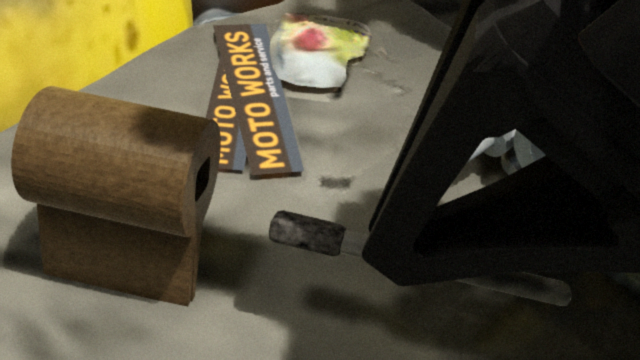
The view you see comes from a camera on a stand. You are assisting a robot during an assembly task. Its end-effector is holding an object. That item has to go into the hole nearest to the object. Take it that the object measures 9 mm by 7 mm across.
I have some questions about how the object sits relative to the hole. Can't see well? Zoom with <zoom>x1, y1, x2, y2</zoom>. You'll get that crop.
<zoom>80, 70, 360, 350</zoom>
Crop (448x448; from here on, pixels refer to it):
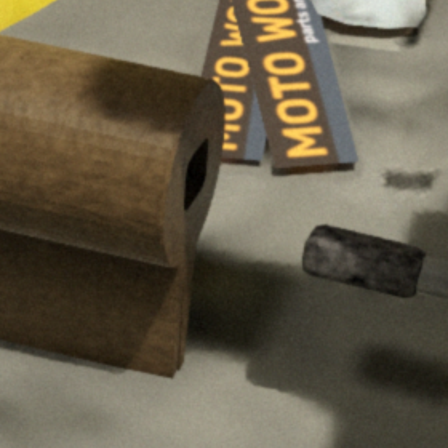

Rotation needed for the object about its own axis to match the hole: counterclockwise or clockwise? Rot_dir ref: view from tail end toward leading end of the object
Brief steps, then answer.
Across its leading end, its midline runs from (303,264) to (309,228)
Matched to the hole, that would run from (304,263) to (309,230)
So it's rolled about 9° clockwise
=> Counterclockwise

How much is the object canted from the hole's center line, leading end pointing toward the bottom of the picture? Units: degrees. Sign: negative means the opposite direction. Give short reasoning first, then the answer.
Leading end at (306,246)
20 mm back along its center line: (422,274)
If it were straight, that would be at (422,272)
The difference has a component of 1.9 px toward the bottom of the picture
At about 6.03 px/mm, that's 1.9 / 6.03 = 0.3 mm
Its tail end leans asin(0.3 / 20) = 1° that way, so its leading end points toward the top of the picture
=> -1

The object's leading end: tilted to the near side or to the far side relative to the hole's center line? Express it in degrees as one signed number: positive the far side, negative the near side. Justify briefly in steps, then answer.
If it were straight, the object would be seen about 82° from end-on
It's seen about 82° from end-on
Its tail end leans 82 - 82 = 0°
=> 0

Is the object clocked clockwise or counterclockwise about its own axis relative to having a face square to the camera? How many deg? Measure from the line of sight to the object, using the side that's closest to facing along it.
Counterclockwise, 24°
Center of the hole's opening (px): (196,174)
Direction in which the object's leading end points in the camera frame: [-0.97, -0.22, 0.09]
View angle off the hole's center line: 76°
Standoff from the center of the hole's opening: 21.8 mm
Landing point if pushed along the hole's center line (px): (182,219)
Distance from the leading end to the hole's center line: 8.4 mm
